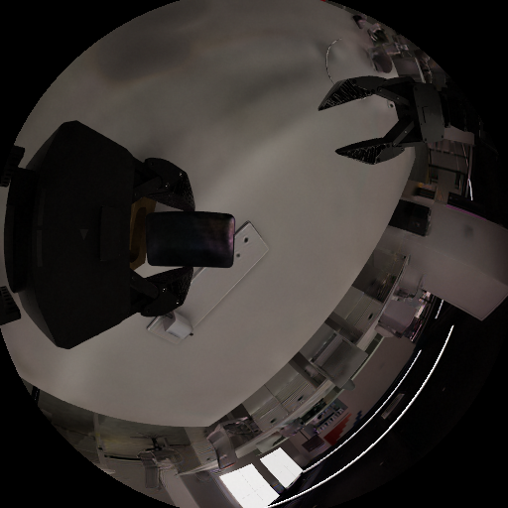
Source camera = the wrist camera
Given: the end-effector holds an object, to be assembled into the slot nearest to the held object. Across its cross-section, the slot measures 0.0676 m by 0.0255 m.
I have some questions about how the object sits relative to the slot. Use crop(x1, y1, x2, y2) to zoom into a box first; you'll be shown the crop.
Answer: crop(100, 170, 290, 360)
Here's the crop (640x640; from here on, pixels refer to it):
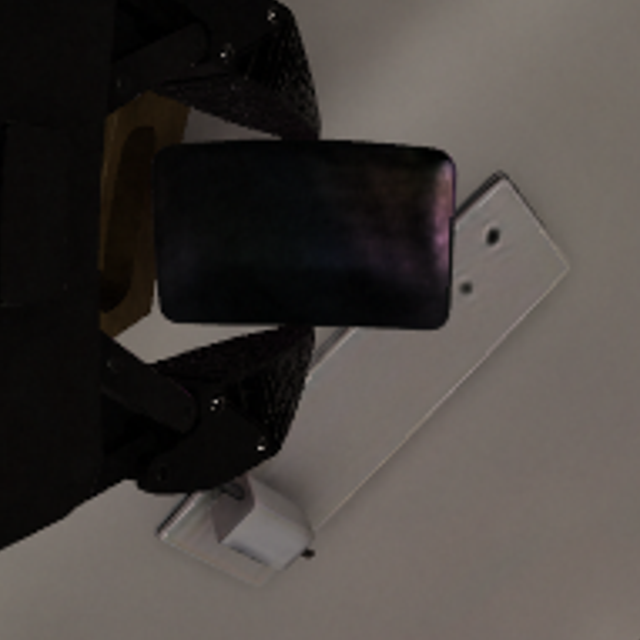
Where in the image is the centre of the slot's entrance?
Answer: (125, 219)
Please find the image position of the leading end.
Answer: (156, 231)
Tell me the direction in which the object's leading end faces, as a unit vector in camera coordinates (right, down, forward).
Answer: [-0.99, -0.03, -0.17]
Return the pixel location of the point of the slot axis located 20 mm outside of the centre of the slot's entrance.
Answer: (173, 234)
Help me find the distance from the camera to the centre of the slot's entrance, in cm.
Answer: 23.0 cm
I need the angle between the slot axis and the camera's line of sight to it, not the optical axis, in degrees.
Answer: 63
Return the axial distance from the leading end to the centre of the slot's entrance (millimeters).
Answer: 13
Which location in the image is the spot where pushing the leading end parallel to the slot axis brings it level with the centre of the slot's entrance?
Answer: (125, 221)
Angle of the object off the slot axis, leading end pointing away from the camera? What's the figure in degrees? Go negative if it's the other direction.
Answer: 1
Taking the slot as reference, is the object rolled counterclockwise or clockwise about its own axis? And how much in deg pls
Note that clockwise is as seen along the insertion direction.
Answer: 0°
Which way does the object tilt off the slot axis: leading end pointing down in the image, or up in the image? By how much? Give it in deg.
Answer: 14° down
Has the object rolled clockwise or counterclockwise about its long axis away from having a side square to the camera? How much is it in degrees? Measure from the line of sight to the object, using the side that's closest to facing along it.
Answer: 10° counterclockwise
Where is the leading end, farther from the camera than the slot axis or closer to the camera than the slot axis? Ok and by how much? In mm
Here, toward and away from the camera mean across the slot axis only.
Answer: Unclear from this view: somewhere between 4 mm closer and 8 mm farther. I'd look again from closer, or from another side.
